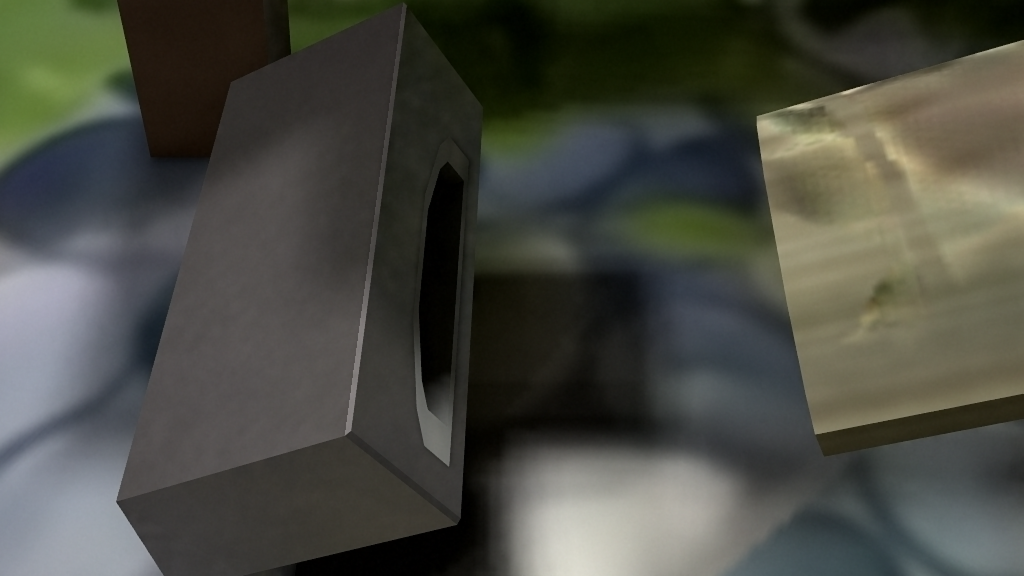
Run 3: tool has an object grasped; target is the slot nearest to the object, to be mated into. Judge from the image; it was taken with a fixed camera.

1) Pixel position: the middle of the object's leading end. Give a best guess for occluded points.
(783, 258)

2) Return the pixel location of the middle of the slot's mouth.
(440, 275)

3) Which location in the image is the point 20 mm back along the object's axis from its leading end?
(969, 212)

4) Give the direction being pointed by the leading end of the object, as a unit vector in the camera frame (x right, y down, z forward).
[-0.92, 0.24, 0.32]

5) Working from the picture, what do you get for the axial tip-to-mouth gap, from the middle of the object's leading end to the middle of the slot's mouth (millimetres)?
51.4 mm

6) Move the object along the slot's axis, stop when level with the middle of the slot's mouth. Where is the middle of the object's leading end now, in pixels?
(401, 375)

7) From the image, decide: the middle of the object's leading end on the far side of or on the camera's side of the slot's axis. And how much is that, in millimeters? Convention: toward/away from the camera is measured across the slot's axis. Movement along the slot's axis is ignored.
camera's side, 20.0 mm

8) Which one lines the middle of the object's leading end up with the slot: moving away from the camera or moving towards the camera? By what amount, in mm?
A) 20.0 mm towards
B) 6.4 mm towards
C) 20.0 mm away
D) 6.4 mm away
C

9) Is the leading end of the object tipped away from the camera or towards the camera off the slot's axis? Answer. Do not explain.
towards

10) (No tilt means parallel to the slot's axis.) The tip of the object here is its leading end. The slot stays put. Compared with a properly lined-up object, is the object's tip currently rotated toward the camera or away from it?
The tip is rotated 4° toward the camera.

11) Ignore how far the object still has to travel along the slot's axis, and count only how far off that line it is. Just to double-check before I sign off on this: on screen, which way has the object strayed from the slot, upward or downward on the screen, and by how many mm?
Downward, 11.6 mm

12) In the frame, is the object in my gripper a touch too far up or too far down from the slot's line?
down
